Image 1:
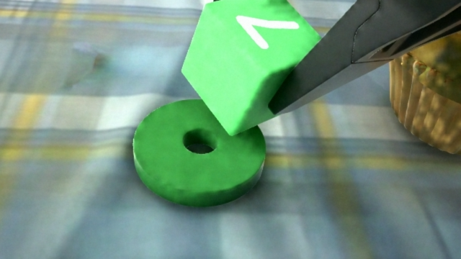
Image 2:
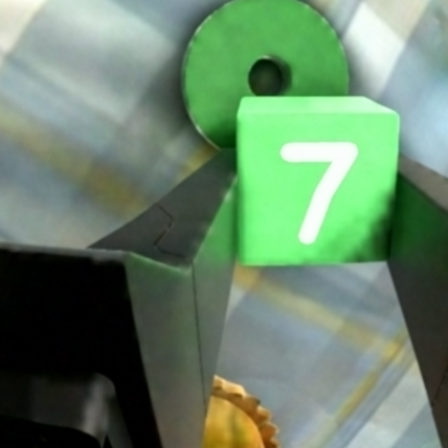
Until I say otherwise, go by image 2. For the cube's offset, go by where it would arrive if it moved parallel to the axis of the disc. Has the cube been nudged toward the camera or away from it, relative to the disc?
Away from it

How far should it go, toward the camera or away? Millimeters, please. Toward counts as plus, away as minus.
+8.9 mm

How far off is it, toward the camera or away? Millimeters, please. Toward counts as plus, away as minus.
-8.9 mm

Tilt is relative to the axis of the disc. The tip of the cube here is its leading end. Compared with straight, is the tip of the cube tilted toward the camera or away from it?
The tip is tilted 14° away from the camera.

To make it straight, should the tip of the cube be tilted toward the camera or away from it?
The tip should be tilted 14° toward the camera.

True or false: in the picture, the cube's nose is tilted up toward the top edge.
True

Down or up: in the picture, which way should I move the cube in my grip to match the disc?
up

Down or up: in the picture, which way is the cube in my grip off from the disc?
down
